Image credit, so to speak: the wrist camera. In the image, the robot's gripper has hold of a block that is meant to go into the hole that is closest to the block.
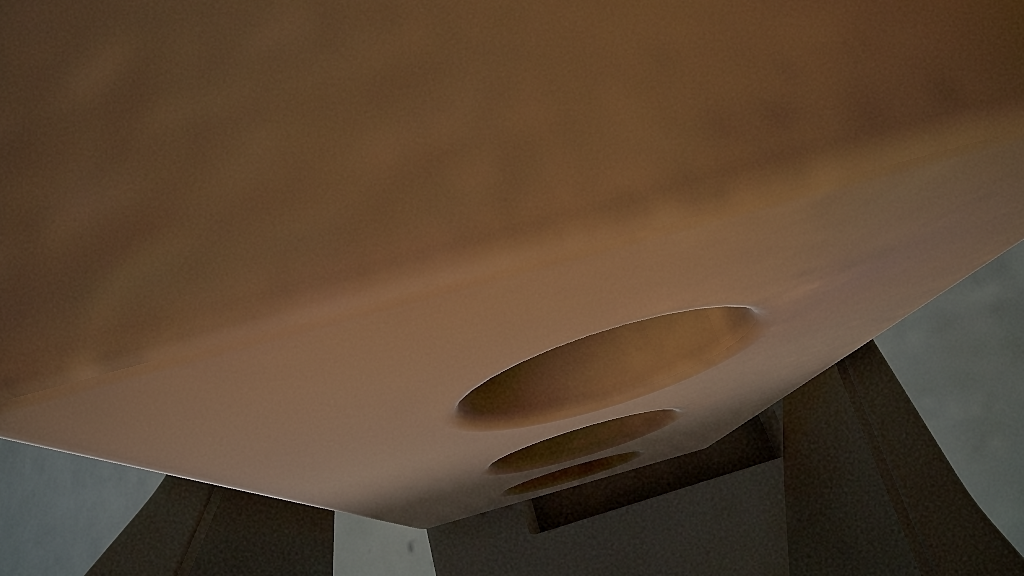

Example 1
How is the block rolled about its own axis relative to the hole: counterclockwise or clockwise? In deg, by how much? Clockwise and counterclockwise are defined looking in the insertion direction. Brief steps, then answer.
Across its leading end, its midline runs from (397, 423) to (671, 347)
Matched to the hole, that would run from (398, 425) to (671, 346)
So it's rolled about 1° clockwise
Final answer: clockwise, 1 degree
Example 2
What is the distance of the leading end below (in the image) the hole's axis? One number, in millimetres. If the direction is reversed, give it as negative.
0.3
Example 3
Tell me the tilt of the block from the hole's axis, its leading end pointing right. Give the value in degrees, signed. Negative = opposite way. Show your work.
Leading end at (536, 385)
50 mm back along its center line: (533, 284)
If it were straight, that would be at (469, 286)
The difference has a component of 63.0 px right
At about 8.21 px/mm, that's 63.0 / 8.21 = 7.7 mm
Its tail end leans asin(7.7 / 50) = 9° that way, so its leading end points left
Final answer: -9
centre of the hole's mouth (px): (626, 401)
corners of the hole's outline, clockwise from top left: (481, 356), (714, 278), (793, 453), (530, 536)
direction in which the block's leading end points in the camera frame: [0.04, 0.38, 0.93]
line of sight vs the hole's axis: 12 degrees
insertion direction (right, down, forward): [0.19, 0.37, 0.91]
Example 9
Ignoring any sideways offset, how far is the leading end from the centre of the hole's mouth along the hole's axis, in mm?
Hard to tell when looking along the axis: roughly 16 to 31 mm. A look from the side would settle it.
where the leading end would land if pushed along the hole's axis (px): (550, 406)
